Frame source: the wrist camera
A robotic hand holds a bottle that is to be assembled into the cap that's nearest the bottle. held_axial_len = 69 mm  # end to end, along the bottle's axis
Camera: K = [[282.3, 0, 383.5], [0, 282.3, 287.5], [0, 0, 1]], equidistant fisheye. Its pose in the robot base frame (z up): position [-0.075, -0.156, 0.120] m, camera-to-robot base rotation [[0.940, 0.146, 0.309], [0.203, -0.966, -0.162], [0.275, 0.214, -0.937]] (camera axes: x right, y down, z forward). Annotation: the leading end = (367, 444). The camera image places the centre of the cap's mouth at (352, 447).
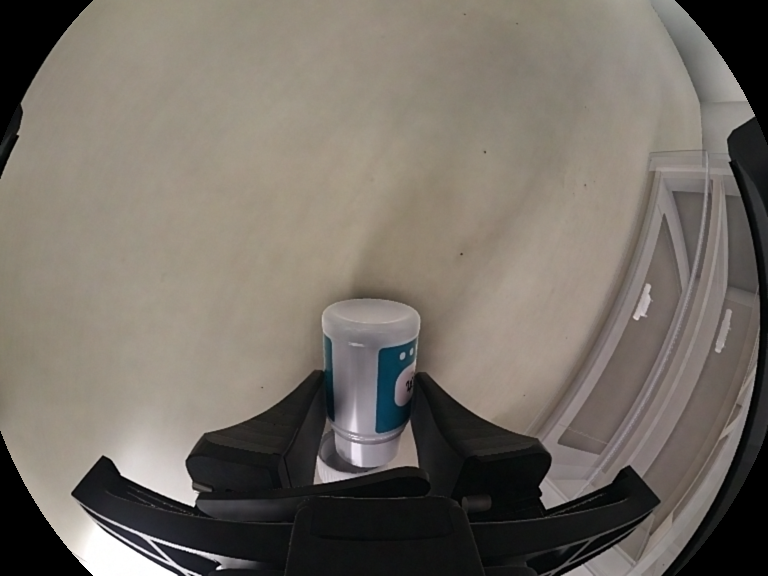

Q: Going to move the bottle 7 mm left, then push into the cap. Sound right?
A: Yes. It's already straight, so go ahead.
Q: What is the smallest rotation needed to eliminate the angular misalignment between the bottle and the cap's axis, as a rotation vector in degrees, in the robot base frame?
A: [0, 0, -1]
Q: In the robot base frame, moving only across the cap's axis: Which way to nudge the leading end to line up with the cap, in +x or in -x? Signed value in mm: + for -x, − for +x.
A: 7
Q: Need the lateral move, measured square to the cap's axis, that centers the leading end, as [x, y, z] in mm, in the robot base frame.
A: [-6.9, -1.1, -1.5]
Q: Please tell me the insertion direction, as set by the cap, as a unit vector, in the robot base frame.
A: [0.16, -0.99, 0.00]
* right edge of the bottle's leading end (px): (399, 443)
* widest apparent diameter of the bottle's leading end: 64 px
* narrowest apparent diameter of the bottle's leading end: 42 px
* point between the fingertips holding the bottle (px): (368, 388)
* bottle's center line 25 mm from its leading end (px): (368, 404)
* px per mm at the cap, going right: 2.1
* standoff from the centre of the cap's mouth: 2 mm
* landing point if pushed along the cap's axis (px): (367, 447)
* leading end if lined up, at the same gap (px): (352, 443)
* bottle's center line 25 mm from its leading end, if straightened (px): (369, 403)
